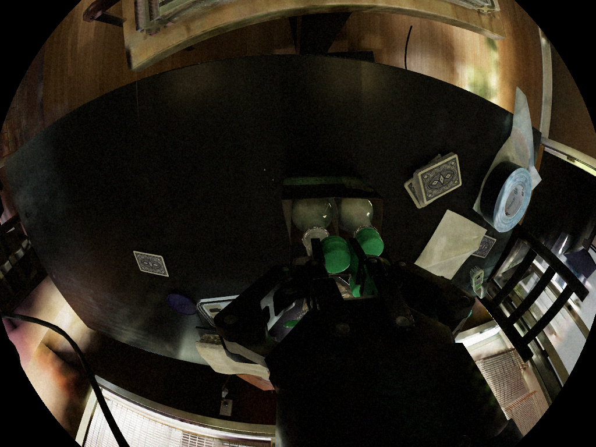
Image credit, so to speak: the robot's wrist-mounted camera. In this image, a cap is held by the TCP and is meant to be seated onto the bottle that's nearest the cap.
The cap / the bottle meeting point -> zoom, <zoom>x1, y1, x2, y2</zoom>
<zoom>290, 180, 390, 280</zoom>
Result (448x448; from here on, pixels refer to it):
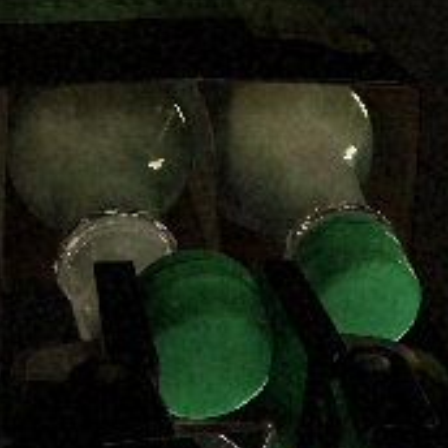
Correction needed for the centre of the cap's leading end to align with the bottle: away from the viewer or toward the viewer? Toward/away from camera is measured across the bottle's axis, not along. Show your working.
Leading end at [190, 304], bottle at [124, 312]
Gap along the axis ≈ 10.2 mm
Pushed straight on, it lands at [182, 273]
Its miss has a component of 27.2 px toward the viewer
Scale that way ≈ 4.08 px/mm
Offset = 27.2 / 4.08 = 6.7 mm
Final answer: away
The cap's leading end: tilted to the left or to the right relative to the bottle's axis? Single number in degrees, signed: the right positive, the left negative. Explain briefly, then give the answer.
Leading end at [190, 304]
10 mm back along its center line: [198, 338]
If it were straight, that would be at [198, 338]
The difference has a component of 0.1 px to the right
At about 5.64 px/mm, that's 0.1 / 5.64 = 0.0 mm
Its tail end leans asin(0.0 / 10) = 0° that way
Final answer: 0
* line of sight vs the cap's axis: 38°
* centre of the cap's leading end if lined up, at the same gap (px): [129, 345]
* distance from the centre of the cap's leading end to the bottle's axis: 14.3 mm
